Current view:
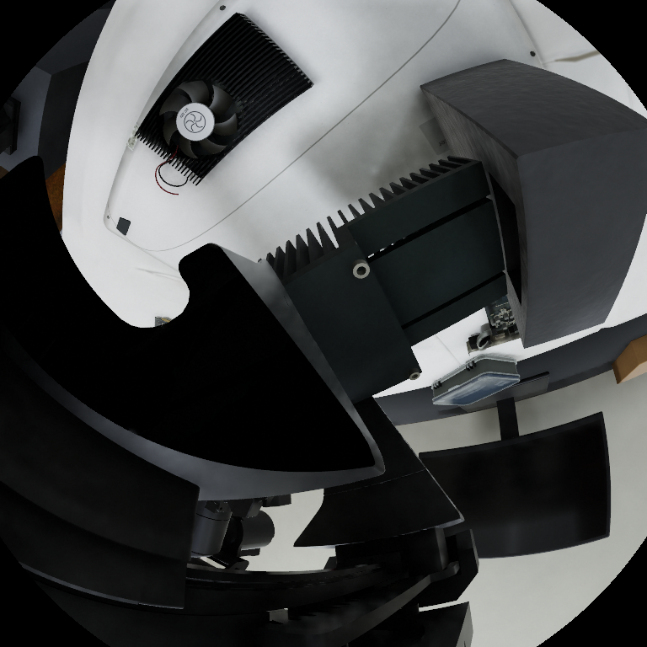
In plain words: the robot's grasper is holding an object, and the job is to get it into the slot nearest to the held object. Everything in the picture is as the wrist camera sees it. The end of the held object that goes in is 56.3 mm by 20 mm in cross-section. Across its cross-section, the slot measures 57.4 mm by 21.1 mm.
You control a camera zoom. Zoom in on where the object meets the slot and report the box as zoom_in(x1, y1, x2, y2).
zoom_in(270, 60, 580, 370)
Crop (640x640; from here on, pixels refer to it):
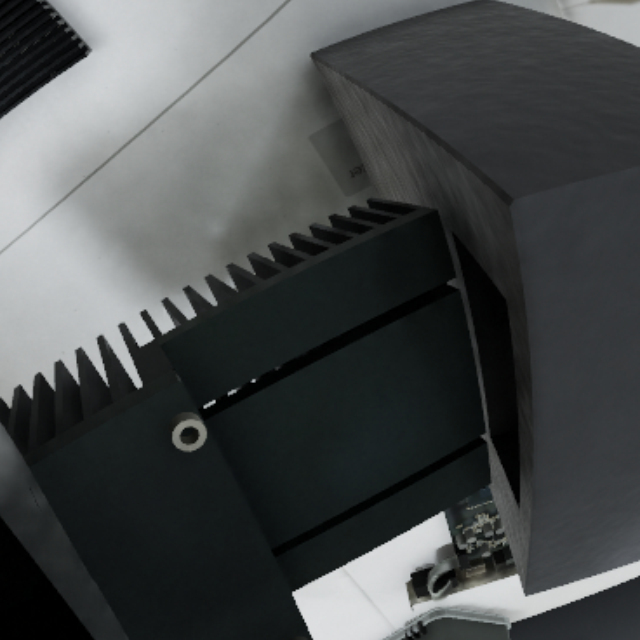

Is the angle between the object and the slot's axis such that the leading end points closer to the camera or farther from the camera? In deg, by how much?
18.1 deg farther

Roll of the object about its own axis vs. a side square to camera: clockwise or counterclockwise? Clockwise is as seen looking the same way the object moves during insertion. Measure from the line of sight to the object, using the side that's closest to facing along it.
Clockwise

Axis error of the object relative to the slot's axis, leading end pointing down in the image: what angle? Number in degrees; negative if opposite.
-8.0

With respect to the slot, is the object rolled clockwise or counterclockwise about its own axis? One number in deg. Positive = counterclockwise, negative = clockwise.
13.0

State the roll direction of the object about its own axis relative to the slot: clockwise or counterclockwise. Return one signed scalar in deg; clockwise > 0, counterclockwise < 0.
-13.0
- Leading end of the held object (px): (443, 344)
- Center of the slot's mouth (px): (497, 385)
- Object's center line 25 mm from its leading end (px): (334, 401)
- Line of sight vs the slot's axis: 78.2 deg
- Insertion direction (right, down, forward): [0.81, -0.26, -0.52]
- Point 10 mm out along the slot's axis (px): (451, 401)
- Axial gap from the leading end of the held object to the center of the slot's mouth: 7.7 mm
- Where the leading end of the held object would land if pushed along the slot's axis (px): (479, 332)
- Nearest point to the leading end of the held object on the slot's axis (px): (462, 397)
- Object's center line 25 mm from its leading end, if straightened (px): (324, 386)
